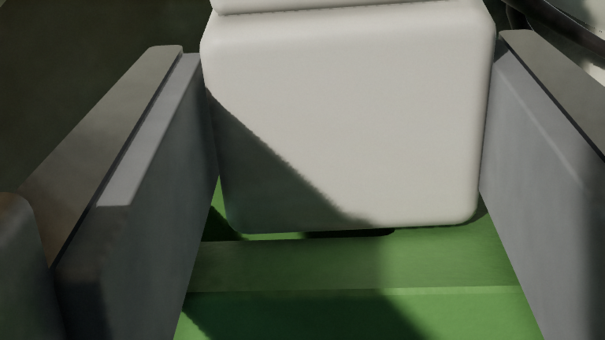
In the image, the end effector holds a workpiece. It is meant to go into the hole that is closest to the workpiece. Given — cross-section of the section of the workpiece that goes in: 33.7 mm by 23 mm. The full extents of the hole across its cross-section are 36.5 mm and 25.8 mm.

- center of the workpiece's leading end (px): (349, 185)
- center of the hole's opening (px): (274, 200)
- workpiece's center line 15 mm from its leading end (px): (344, 94)
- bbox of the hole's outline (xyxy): [130, 164, 396, 244]
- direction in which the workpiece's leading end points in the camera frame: [0.08, 0.83, 0.56]
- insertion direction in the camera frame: [0.09, 0.93, 0.36]
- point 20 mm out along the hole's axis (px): (259, 71)
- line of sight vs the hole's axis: 67°
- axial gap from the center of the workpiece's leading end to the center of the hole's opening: 2.6 mm

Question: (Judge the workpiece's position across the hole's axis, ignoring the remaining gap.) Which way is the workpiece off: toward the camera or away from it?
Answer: Toward the camera, 3.1 mm.

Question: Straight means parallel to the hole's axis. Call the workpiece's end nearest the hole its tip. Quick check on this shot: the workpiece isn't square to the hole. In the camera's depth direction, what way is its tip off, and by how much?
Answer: Away from the camera, 13°

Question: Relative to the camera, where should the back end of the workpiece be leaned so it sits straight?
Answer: Away from the camera

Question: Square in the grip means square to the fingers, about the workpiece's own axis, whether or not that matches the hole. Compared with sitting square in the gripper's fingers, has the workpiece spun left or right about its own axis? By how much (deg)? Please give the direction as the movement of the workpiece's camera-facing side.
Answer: 1° left

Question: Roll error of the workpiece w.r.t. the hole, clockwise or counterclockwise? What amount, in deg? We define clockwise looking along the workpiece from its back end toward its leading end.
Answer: 4° counterclockwise

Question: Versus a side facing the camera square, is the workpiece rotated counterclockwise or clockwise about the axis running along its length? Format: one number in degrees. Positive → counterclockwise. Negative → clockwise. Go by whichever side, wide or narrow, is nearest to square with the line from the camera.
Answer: 0
